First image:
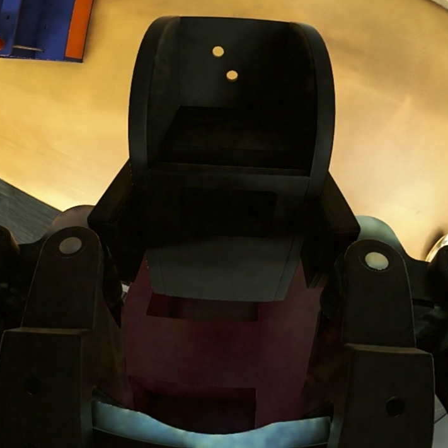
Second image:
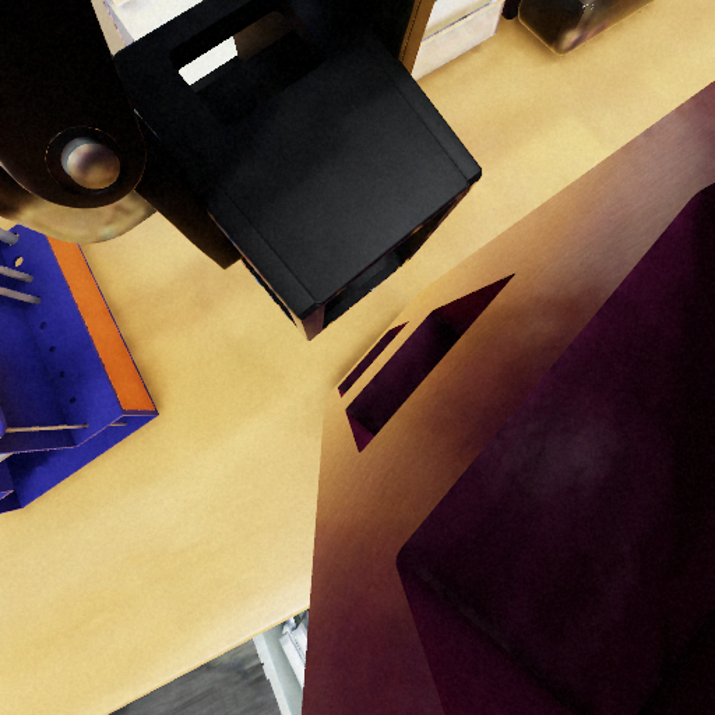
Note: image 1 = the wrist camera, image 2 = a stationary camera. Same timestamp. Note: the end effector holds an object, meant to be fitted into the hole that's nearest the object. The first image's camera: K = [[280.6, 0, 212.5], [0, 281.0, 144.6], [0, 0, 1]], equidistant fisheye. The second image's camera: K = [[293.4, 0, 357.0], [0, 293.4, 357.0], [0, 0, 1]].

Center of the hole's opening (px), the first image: (206, 275)
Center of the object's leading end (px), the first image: (221, 251)
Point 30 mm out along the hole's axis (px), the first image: (196, 229)
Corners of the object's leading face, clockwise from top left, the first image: (174, 210), (272, 216), (284, 301), (152, 294)
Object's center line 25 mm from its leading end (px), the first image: (225, 202)
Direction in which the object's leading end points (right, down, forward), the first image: [-0.03, 0.89, 0.46]
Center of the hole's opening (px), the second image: (407, 359)
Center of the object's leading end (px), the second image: (374, 279)
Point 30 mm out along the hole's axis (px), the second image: (323, 282)
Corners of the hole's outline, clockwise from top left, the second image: (432, 310), (517, 271), (359, 454), (344, 409)
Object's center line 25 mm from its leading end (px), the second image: (310, 201)
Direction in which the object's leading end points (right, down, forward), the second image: [0.64, 0.77, 0.06]
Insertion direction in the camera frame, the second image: [0.74, 0.67, 0.07]
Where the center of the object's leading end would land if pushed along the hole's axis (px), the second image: (432, 334)
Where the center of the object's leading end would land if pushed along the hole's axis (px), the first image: (225, 281)
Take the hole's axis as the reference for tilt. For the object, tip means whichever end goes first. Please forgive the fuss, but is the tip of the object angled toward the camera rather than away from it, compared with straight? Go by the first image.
No
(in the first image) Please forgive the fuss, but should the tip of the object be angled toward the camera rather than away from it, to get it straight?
Yes
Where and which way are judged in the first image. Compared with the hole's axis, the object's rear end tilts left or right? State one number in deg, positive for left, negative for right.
-8
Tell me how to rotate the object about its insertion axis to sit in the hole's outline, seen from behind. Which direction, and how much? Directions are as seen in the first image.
Clockwise, 2 degrees
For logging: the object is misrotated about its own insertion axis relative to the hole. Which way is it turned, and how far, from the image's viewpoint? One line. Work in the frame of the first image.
counterclockwise 2 degrees
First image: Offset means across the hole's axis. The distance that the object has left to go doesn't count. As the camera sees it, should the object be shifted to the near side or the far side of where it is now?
the far side
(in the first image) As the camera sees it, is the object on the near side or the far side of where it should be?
the near side
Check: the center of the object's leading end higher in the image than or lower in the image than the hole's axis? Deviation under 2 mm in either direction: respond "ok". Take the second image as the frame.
Higher
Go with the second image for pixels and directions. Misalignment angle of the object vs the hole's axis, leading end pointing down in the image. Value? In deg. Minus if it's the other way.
8
